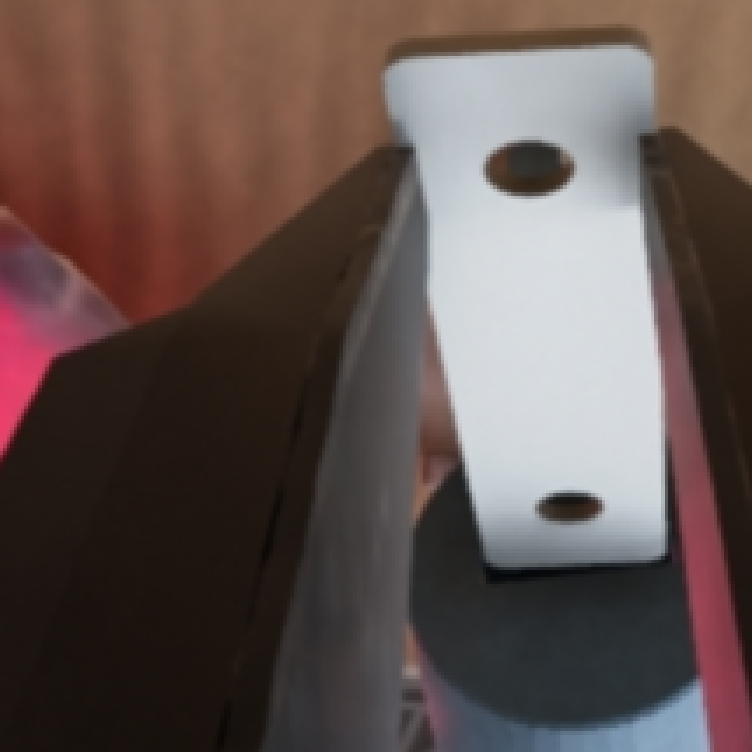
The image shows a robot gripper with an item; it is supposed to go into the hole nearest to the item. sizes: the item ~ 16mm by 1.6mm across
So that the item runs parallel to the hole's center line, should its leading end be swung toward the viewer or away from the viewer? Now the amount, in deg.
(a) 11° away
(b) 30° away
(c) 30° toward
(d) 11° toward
d

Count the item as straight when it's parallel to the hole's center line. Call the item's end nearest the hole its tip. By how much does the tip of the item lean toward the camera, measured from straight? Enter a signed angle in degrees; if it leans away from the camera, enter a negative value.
-11°

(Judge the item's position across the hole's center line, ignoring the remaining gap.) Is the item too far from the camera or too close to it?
Too close to the camera, by 3 mm.

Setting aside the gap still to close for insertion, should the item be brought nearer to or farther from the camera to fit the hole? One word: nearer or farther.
farther

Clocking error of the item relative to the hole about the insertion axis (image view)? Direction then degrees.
CW 4 deg

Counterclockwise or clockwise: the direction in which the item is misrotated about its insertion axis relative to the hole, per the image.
clockwise

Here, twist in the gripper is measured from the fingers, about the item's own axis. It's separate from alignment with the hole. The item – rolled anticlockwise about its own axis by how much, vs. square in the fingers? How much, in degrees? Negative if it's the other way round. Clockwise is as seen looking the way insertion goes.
-1
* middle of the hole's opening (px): (577, 556)
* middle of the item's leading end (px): (576, 555)
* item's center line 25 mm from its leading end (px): (559, 414)
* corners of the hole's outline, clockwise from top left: (479, 550), (670, 528), (676, 562), (481, 584)
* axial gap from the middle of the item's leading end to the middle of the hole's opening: 4 mm
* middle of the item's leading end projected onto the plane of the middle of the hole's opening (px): (579, 582)
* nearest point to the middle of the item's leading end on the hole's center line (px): (574, 529)
